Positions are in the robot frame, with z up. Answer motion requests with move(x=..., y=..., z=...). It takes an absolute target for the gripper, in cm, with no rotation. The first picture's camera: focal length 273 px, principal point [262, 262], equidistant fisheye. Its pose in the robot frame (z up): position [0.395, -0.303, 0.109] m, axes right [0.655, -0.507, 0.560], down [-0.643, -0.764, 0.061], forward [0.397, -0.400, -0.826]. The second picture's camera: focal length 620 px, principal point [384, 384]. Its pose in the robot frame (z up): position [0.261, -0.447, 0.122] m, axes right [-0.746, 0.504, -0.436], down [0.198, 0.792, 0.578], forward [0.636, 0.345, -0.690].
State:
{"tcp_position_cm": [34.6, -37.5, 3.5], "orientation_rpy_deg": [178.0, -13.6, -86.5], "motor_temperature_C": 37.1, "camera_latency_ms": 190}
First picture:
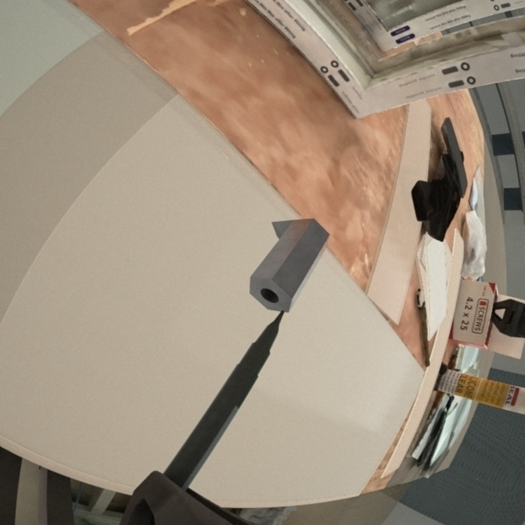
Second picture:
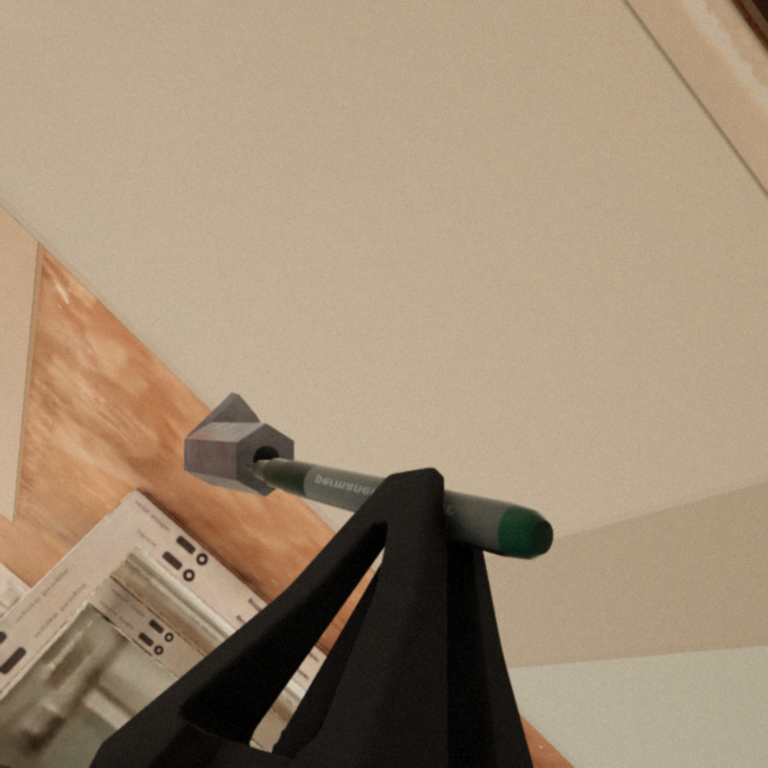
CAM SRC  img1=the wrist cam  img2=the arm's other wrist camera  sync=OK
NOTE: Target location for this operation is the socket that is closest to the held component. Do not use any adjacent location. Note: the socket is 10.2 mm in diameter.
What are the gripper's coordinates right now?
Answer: [34.6, -37.5, 3.5]

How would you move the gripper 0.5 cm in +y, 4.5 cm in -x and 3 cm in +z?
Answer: move(x=30.1, y=-37.0, z=6.5)

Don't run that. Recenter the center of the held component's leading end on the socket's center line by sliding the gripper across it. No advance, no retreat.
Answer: move(x=34.4, y=-37.0, z=2.7)
